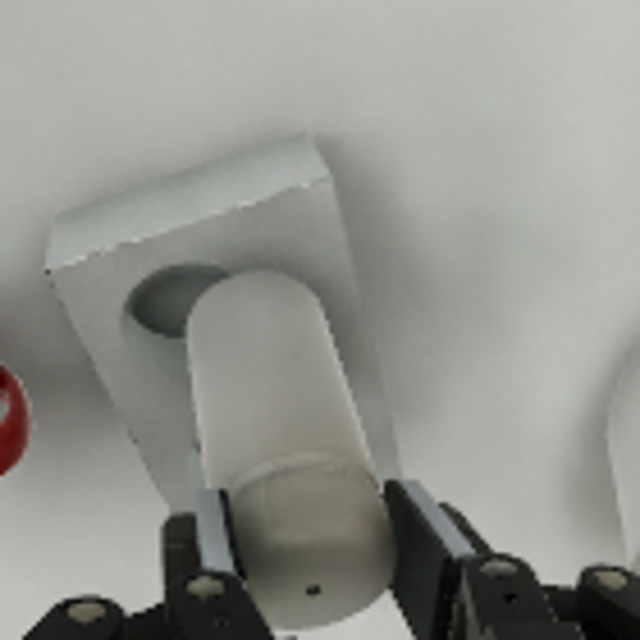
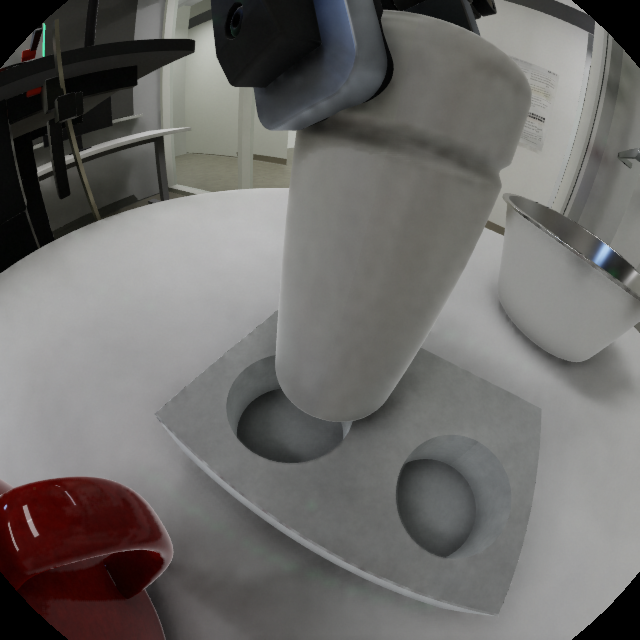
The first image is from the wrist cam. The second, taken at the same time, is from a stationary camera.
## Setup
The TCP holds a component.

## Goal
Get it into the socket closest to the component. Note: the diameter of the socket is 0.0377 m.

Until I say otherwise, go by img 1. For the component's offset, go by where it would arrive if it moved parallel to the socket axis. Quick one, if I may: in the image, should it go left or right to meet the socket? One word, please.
left
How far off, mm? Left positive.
-17 mm
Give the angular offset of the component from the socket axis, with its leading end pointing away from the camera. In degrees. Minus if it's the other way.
-4.2
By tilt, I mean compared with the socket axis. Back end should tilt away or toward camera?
toward
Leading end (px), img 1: (253, 323)
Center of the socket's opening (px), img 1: (190, 323)
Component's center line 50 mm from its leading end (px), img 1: (284, 458)
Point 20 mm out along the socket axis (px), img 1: (195, 367)
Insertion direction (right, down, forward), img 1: [-0.04, -0.66, 0.75]
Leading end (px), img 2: (334, 371)
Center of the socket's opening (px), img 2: (290, 402)
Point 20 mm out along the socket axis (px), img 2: (291, 358)
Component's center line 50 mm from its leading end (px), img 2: (380, 223)
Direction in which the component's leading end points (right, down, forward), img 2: [-0.15, 0.71, 0.69]
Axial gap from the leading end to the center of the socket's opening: 2 mm
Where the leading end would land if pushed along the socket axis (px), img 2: (333, 374)
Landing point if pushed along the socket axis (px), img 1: (252, 320)
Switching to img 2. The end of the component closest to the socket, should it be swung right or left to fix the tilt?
It should be swung right.
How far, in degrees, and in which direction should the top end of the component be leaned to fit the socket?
3.6° to the left
